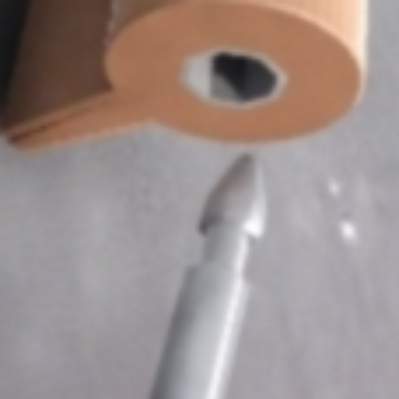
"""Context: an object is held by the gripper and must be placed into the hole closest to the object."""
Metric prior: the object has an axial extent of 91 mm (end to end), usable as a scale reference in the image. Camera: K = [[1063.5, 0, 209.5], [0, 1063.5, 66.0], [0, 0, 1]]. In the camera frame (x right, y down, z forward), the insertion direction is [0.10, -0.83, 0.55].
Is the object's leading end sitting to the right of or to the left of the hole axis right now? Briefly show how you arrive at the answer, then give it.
Leading end at [248, 159], hole at [232, 79]
Gap along the axis ≈ 10.0 mm
Pushed straight in, it lands at [254, 88]
Its miss has a component of 22.2 px to the right
Scale that way ≈ 8.16 px/mm
Offset = 22.2 / 8.16 = 2.7 mm
Answer: right
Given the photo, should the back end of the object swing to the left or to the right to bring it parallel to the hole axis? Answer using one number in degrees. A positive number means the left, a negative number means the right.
-8
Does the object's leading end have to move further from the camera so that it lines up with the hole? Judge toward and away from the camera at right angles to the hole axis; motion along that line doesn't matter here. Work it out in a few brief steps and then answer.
Leading end at [248, 159], hole at [232, 79]
Gap along the axis ≈ 10.0 mm
Pushed straight in, it lands at [254, 88]
Its miss has a component of 7.6 px further from the camera
Scale that way ≈ 4.41 px/mm
Offset = 7.6 / 4.41 = 1.7 mm
Answer: no
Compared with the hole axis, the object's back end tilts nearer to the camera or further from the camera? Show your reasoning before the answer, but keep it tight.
If it were straight, the object would be seen about 61° from end-on
It's seen about 51° from end-on
Its back end leans 61 - 51 = 10° nearer to the camera, so its leading end points further from the camera
Answer: nearer
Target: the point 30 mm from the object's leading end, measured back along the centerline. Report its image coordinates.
[188, 389]
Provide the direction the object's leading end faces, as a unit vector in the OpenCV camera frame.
[0.22, -0.70, 0.68]
